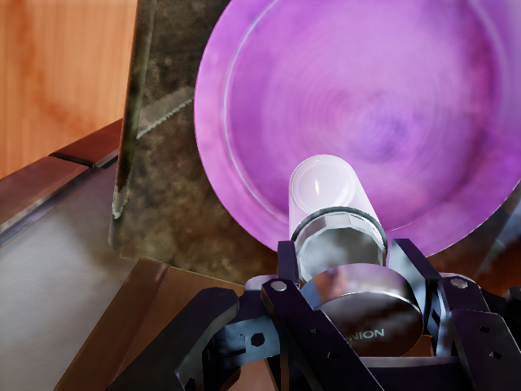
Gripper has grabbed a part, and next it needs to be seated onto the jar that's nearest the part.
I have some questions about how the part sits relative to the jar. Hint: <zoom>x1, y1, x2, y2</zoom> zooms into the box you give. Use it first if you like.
<zoom>260, 171, 480, 391</zoom>
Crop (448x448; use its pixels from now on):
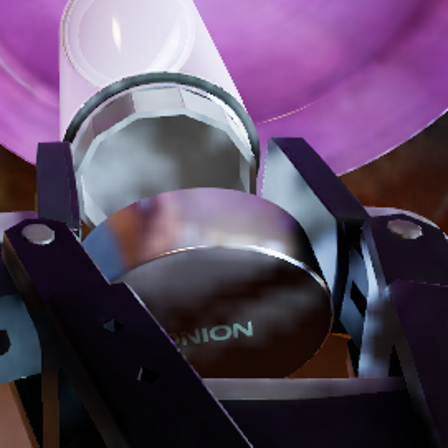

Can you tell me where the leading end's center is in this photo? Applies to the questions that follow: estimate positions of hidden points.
(189, 272)

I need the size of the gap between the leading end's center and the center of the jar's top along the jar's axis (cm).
2.11

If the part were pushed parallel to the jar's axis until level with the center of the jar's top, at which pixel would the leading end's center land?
(173, 206)

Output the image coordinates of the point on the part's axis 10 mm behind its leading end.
(200, 320)

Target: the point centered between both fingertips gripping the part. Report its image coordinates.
(161, 181)

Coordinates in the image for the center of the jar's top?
(166, 188)

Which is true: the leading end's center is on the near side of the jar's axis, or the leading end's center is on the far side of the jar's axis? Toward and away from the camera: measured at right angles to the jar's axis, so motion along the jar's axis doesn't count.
far side

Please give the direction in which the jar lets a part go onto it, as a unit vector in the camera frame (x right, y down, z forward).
[0.06, -0.39, 0.92]

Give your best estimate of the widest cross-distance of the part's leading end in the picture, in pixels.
242

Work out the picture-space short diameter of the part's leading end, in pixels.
155

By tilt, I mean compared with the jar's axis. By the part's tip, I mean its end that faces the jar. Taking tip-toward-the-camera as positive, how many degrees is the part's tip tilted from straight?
12.2 degrees

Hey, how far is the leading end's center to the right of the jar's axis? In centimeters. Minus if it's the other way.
0.06

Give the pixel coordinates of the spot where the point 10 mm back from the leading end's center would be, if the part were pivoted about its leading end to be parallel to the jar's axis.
(198, 311)
